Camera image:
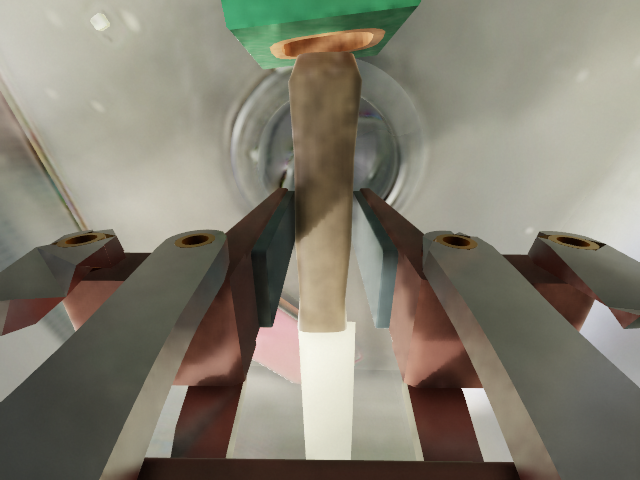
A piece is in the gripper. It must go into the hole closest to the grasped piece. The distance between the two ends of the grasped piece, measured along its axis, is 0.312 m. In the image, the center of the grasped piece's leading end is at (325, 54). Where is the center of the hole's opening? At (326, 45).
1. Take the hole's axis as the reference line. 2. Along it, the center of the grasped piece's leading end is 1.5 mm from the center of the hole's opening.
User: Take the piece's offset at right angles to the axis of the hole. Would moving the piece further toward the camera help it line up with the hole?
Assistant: Yes
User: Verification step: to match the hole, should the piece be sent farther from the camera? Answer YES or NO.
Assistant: NO
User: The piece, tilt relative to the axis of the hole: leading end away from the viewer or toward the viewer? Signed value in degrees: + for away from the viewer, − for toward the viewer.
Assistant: 3.8
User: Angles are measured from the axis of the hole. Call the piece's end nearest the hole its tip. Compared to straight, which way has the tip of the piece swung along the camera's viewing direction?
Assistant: Away from the camera
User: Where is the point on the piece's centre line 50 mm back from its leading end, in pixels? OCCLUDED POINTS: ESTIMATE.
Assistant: (324, 204)
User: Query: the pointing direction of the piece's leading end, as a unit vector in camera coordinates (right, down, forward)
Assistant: [0.01, -0.94, -0.34]
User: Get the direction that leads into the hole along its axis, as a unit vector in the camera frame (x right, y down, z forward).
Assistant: [-0.11, -0.91, -0.39]
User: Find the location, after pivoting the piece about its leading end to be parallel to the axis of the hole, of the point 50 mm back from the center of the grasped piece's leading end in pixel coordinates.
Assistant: (338, 202)
